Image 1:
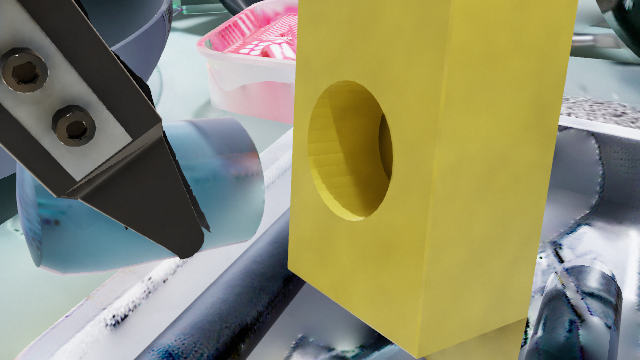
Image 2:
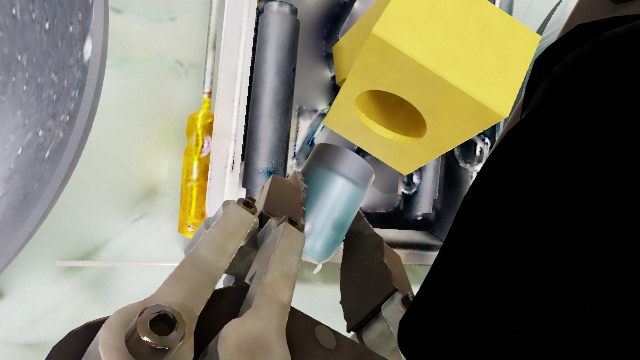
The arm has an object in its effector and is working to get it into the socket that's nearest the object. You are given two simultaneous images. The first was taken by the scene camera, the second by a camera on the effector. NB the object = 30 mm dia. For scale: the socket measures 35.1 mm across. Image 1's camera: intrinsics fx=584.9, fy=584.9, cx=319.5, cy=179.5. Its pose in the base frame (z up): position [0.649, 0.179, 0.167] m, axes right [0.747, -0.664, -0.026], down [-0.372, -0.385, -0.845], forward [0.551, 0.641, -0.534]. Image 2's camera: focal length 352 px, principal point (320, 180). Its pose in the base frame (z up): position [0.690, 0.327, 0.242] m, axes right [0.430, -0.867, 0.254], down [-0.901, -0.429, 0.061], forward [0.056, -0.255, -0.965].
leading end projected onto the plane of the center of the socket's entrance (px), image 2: (371, 115)
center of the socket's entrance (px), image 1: (346, 151)
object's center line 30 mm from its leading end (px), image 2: (312, 220)
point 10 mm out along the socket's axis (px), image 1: (312, 154)
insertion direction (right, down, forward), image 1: [0.82, -0.11, 0.56]
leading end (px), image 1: (234, 179)
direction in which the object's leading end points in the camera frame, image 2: [0.47, -0.83, 0.29]
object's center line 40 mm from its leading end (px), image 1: (53, 206)
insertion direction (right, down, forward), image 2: [0.48, -0.82, 0.31]
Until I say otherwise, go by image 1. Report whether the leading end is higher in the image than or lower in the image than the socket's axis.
lower
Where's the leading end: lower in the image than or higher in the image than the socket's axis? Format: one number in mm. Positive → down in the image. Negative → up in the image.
4
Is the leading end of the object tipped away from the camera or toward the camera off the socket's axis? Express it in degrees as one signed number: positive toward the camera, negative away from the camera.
-1
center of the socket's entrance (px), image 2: (389, 117)
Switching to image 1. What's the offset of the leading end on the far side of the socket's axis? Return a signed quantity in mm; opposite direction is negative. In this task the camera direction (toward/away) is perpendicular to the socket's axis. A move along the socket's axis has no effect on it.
8
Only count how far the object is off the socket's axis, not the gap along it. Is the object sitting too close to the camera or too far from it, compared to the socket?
Too far
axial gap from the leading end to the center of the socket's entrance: 27 mm
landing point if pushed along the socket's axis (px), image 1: (328, 168)
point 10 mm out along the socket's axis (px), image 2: (379, 134)
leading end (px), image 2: (344, 162)
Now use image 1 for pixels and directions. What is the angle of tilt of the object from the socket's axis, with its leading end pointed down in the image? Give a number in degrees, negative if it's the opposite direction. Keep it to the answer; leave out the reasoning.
-1
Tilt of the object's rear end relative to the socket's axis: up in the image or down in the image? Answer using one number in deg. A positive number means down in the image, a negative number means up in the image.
1
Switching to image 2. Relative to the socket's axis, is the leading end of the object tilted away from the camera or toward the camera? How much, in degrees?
toward, 1°
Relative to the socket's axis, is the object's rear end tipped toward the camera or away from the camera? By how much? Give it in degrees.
away, 1°
